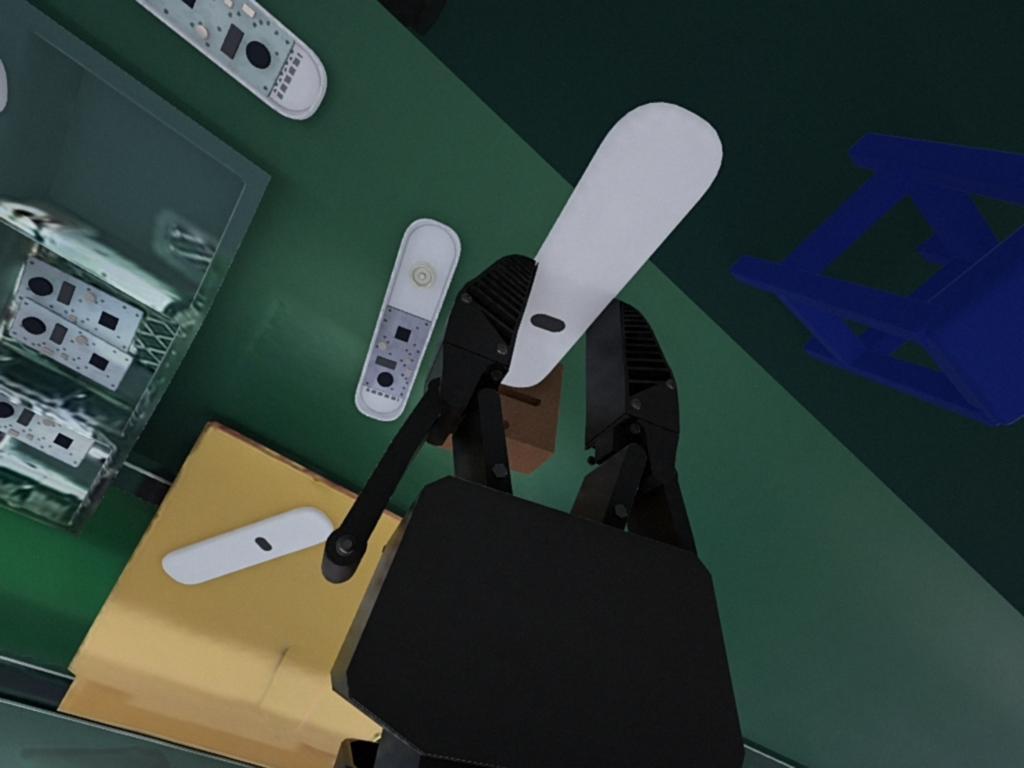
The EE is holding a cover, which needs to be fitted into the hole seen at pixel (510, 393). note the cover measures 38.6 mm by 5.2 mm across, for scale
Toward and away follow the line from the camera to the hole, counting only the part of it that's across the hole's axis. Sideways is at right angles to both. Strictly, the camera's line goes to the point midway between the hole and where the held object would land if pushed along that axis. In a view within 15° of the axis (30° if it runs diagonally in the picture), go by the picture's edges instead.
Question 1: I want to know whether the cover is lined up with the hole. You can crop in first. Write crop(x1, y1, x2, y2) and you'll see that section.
crop(340, 150, 670, 480)
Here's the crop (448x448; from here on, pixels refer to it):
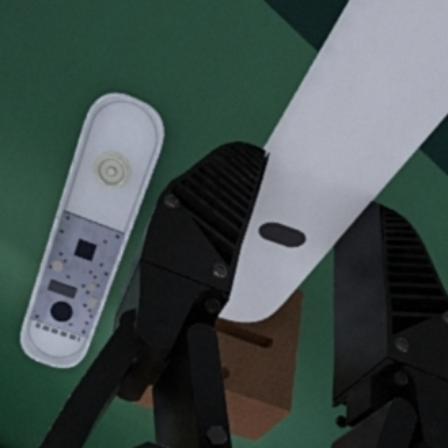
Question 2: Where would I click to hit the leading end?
(220, 314)
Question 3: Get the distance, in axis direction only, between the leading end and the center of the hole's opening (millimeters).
3.9
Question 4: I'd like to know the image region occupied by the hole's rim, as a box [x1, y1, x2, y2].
[188, 308, 273, 347]
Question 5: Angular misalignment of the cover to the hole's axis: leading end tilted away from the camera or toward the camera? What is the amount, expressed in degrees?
0.2 degrees away
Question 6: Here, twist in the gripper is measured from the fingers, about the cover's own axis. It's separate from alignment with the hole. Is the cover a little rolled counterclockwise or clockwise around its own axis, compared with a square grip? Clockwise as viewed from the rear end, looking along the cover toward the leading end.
counterclockwise
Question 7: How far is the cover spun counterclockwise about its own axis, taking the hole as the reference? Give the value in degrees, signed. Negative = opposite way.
4.7
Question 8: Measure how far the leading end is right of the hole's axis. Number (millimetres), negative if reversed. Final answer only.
-7.4
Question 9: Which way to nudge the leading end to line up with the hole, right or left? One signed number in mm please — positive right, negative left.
7.4
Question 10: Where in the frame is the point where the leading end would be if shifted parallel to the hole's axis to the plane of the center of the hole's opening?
(217, 319)
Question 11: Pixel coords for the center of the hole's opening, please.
(231, 330)
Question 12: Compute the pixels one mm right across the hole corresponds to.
2.4
